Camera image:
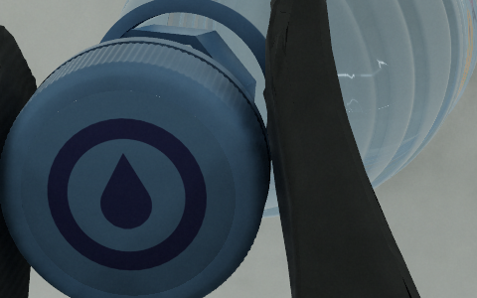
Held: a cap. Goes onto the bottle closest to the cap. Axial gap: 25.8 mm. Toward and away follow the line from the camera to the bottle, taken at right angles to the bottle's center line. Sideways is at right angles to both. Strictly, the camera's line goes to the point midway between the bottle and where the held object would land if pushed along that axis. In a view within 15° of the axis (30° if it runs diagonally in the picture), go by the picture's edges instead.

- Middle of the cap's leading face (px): (142, 161)
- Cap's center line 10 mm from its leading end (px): (130, 186)
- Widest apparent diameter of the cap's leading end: 254 px
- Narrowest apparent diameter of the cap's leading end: 238 px
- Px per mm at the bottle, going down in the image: 6.8
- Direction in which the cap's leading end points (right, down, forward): [0.23, -0.30, 0.92]
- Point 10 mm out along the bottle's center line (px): (131, 122)
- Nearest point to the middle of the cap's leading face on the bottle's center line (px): (85, 141)
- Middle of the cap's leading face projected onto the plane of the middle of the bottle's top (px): (205, 128)
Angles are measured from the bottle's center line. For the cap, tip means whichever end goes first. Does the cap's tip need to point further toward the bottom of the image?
Yes
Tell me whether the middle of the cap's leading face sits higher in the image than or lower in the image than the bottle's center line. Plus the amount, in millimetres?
Lower, 5 mm
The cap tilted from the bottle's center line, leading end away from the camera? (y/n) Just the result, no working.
Yes
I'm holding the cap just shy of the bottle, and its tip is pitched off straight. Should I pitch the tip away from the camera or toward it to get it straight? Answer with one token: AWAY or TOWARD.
TOWARD
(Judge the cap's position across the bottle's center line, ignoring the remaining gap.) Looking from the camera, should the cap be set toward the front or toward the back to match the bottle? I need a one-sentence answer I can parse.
It should be set toward the back.
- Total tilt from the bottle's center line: 14°
